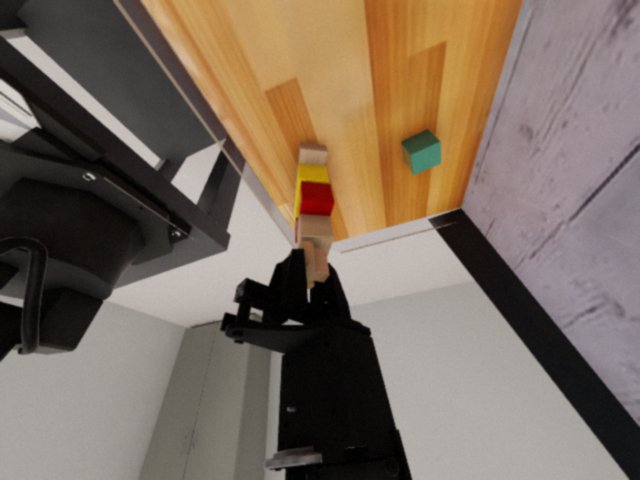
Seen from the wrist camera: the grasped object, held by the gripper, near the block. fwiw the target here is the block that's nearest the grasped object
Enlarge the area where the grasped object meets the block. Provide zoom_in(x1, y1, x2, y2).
zoom_in(260, 210, 360, 310)
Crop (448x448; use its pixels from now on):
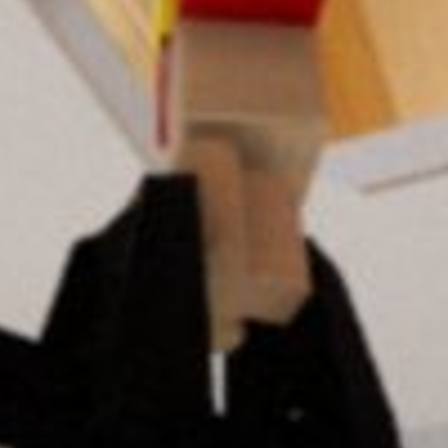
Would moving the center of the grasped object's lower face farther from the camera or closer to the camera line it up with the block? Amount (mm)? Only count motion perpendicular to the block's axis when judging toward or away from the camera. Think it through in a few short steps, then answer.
Leading end at (208, 196), block at (247, 169)
Gap along the axis ≈ 7.9 mm
Pushed straight on, it lands at (206, 164)
Its miss has a component of 8.3 px closer to the camera
Scale that way ≈ 3.06 px/mm
Offset = 8.3 / 3.06 = 2.7 mm
Answer: 2.7 mm farther
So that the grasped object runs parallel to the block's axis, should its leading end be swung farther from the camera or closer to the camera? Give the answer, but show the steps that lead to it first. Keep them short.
Leading end at (208, 196)
20 mm back along its center line: (211, 279)
If it were straight, that would be at (214, 286)
The difference has a component of 6.4 px closer to the camera
At about 2.89 px/mm, that's 6.4 / 2.89 = 2.2 mm
Its rear end leans asin(2.2 / 20) = 6° that way, so its leading end points farther from the camera
Answer: Closer
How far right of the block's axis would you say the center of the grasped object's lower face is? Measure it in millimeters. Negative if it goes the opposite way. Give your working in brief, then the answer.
Leading end at (208, 196), block at (247, 169)
Gap along the axis ≈ 7.9 mm
Pushed straight on, it lands at (206, 164)
Its miss has a component of 40.3 px left
Scale that way ≈ 4.99 px/mm
Offset = 40.3 / 4.99 = 8.1 mm
Answer: -8.1
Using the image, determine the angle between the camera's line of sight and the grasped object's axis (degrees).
48
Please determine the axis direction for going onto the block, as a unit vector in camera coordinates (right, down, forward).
[-0.09, -0.77, 0.64]
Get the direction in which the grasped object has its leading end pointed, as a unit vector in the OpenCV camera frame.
[-0.07, -0.69, 0.72]
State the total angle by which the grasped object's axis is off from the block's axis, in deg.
6
